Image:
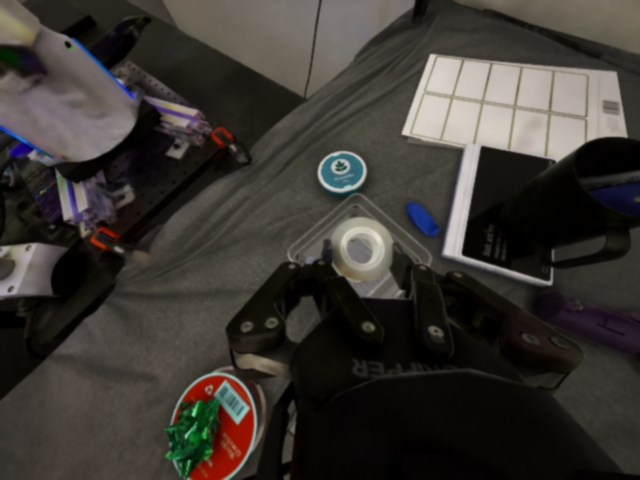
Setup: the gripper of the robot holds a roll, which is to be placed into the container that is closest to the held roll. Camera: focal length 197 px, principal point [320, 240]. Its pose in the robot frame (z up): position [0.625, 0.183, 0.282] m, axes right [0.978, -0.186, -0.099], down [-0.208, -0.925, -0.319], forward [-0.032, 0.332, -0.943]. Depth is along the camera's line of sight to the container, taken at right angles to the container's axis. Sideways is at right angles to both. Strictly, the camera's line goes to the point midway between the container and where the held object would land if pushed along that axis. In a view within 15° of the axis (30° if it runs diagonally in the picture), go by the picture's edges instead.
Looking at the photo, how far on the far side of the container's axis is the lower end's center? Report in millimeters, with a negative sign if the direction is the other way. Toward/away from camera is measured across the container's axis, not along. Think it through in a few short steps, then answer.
Lower end at [357, 251], container at [356, 254]
Gap along the axis ≈ 4.9 mm
Pushed straight in, it lands at [357, 253]
Its miss has a component of 2.0 px farther from the camera
Scale that way ≈ 1.03 px/mm
Offset = 2.0 / 1.03 = 1.9 mm
Final answer: 1.9

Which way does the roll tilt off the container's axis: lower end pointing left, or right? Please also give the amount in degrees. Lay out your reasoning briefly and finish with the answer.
Lower end at [357, 251]
10 mm back along its center line: [360, 249]
If it were straight, that would be at [358, 248]
The difference has a component of 1.4 px right
At about 1.18 px/mm, that's 1.4 / 1.18 = 1.2 mm
Its tail end leans asin(1.2 / 10) = 7° that way, so its lower end points left
Final answer: left, 7 degrees

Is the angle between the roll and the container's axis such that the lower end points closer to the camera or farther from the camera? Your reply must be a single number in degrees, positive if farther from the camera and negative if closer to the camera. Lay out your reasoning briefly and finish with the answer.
Lower end at [357, 251]
10 mm back along its center line: [360, 249]
If it were straight, that would be at [358, 248]
The difference has a component of 0.7 px closer to the camera
At about 1.1 px/mm, that's 0.7 / 1.1 = 0.6 mm
Its tail end leans asin(0.6 / 10) = 3° that way, so its lower end points farther from the camera
Final answer: 3

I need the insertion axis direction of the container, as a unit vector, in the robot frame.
[0.00, 0.00, -1.00]

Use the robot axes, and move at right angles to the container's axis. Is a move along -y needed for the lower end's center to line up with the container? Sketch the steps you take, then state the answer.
Move right ≈ -0.1 mm, along [0.86, -0.51, 0.00]
Move farther from the camera ≈ -1.9 mm, along [0.51, 0.86, 0.00]
y: -0.1 × -0.51 + -1.9 × 0.86 = -1.6 mm
Final answer: yes

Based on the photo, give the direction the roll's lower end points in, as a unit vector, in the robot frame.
[-0.07, 0.12, -0.99]
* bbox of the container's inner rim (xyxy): [286, 191, 433, 334]
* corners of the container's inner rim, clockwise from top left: [286, 252], [357, 191], [433, 257], [356, 334]
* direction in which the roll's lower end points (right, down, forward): [0.01, 0.22, 0.98]
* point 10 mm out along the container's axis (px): [357, 252]
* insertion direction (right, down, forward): [0.10, 0.32, 0.94]
